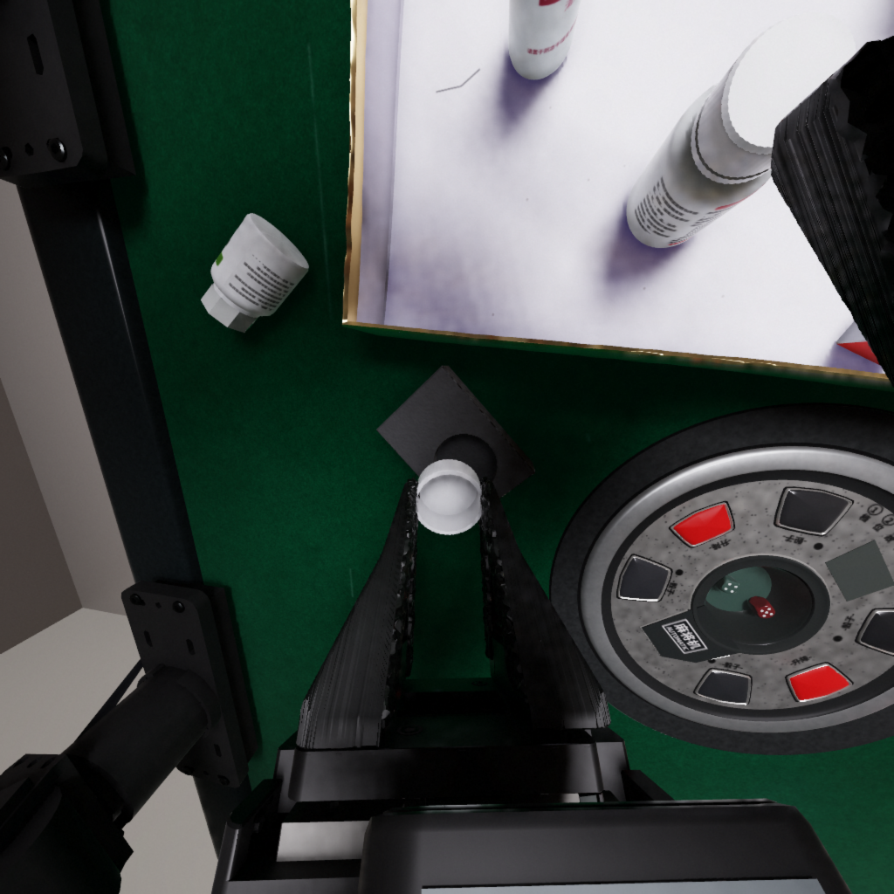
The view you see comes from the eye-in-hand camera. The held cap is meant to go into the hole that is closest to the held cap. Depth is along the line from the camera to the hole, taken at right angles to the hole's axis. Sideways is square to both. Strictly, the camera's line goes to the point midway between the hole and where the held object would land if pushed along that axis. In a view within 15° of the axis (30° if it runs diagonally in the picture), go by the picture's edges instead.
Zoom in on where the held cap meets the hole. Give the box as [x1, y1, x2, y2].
[380, 400, 520, 540]
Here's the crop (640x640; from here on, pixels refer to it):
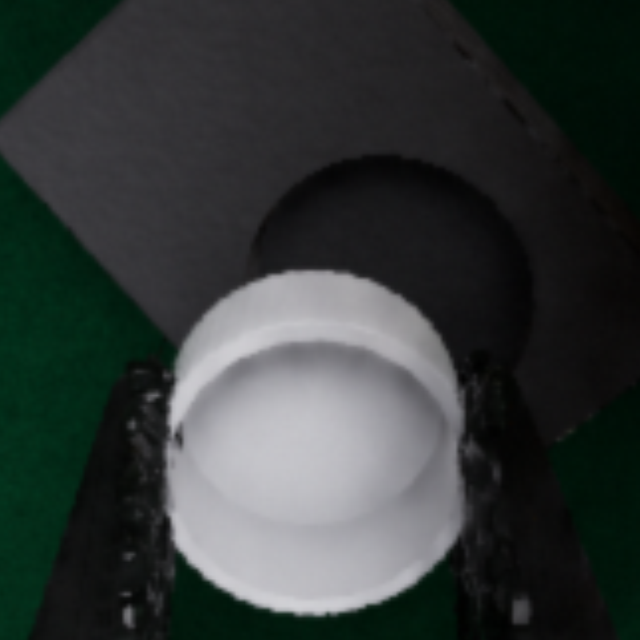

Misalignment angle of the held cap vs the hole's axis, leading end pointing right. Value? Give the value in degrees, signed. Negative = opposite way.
-11

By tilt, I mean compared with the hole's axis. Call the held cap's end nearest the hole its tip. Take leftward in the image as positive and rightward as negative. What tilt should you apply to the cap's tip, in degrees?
-11°

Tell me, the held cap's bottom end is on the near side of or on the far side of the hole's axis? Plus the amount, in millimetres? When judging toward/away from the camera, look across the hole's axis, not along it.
Far side, 3 mm

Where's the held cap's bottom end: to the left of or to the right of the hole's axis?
Left

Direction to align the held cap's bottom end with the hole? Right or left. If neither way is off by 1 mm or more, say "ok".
Right
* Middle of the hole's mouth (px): [386, 298]
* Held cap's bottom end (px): [313, 401]
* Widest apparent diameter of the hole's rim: 294 px
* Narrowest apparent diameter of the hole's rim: 275 px
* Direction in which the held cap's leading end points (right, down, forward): [0.00, -0.30, 0.95]
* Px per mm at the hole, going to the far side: 7.7
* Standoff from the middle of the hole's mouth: 29 mm
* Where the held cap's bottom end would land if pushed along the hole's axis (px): [355, 313]
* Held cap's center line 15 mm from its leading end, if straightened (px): [284, 462]
